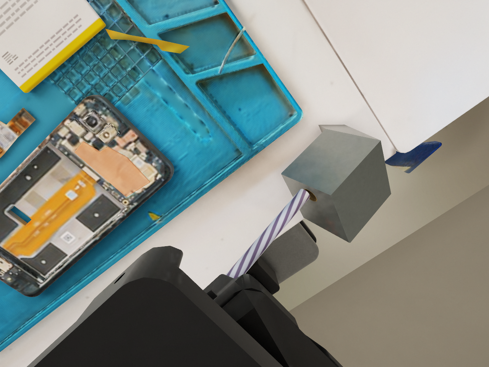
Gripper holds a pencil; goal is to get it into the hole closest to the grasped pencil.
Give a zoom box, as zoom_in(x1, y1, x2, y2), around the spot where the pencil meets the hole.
zoom_in(250, 140, 350, 240)
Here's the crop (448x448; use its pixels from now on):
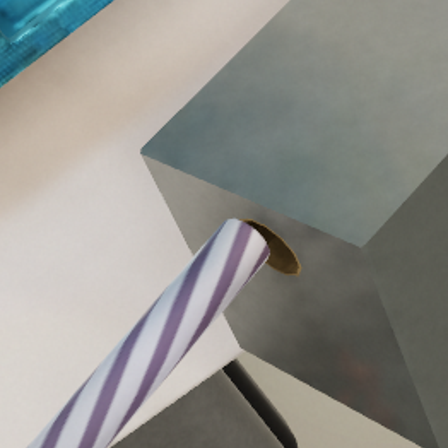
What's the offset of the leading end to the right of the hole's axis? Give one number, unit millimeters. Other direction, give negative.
-2.9
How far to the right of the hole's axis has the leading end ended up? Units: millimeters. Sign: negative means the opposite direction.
-2.9
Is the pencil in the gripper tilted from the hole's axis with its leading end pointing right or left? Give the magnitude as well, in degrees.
left, 2 degrees
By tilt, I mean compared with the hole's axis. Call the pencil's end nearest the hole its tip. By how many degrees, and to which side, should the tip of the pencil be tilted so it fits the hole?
2° to the right
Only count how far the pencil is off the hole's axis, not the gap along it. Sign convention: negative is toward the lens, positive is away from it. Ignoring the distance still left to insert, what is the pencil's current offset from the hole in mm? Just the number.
-3.3
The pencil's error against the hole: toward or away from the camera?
Toward
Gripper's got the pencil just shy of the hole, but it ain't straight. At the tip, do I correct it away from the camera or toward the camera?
Toward
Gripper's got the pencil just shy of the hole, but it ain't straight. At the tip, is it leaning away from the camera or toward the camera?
Away
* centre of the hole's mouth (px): (269, 247)
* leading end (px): (248, 237)
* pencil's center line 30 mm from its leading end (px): (105, 402)
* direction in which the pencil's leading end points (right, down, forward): [0.66, -0.68, 0.31]
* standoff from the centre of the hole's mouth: 2.2 mm
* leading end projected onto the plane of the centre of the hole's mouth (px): (259, 225)
